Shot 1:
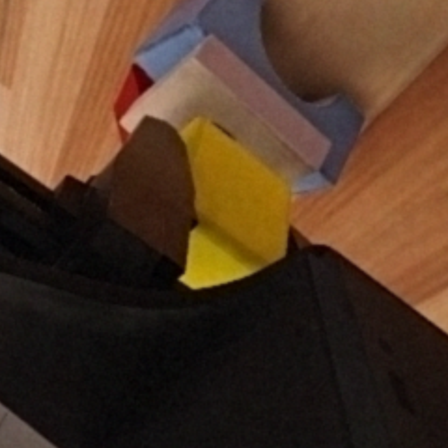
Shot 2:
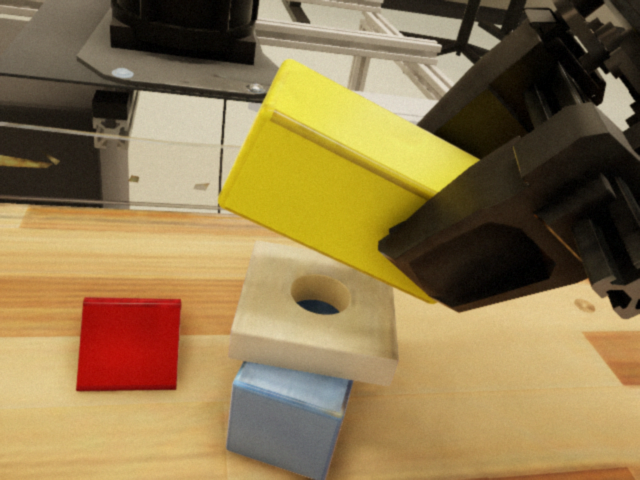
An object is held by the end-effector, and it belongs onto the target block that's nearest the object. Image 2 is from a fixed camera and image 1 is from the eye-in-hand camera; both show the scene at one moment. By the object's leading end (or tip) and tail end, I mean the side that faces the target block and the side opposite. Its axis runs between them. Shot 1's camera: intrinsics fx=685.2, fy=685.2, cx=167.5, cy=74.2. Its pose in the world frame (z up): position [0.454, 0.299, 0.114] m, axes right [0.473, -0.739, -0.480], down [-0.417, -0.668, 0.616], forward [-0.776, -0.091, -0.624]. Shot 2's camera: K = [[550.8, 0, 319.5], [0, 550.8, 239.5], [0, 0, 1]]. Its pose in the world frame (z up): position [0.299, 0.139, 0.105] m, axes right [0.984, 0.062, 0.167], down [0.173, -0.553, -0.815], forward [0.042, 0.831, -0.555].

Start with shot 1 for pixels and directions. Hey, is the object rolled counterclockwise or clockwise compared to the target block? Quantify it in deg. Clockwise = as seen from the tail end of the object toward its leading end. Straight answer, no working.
1 degree clockwise
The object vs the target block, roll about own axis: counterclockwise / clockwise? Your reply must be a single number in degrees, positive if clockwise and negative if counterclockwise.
1
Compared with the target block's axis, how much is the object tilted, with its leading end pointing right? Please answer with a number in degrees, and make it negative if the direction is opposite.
-12
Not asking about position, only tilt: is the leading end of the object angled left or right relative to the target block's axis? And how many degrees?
12 degrees left
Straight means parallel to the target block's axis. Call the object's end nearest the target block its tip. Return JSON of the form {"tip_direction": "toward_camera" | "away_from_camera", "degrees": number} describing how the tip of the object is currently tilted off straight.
{"tip_direction": "away_from_camera", "degrees": 15}
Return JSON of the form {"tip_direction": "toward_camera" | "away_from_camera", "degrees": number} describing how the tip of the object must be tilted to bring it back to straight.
{"tip_direction": "toward_camera", "degrees": 15}
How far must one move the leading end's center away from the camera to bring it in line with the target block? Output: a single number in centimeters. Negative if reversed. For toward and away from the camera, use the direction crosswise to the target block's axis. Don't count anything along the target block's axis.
-0.01
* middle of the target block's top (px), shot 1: [209, 145]
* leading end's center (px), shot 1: [168, 211]
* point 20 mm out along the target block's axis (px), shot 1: [174, 199]
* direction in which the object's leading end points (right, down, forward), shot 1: [0.22, -0.54, 0.81]
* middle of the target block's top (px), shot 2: [320, 293]
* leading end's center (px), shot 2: [335, 224]
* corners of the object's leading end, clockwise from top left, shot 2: [242, 145], [430, 238], [434, 309], [213, 208]
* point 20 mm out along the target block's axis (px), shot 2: [332, 235]
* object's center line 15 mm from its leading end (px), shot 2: [363, 184]
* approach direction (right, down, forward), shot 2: [-0.17, 0.81, 0.55]
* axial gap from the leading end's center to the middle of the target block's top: 2.37 cm
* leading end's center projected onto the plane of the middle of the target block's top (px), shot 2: [319, 293]
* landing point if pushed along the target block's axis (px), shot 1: [210, 146]
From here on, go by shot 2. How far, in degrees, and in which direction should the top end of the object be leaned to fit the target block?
18° to the left
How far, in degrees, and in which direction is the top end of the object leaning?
18° to the right
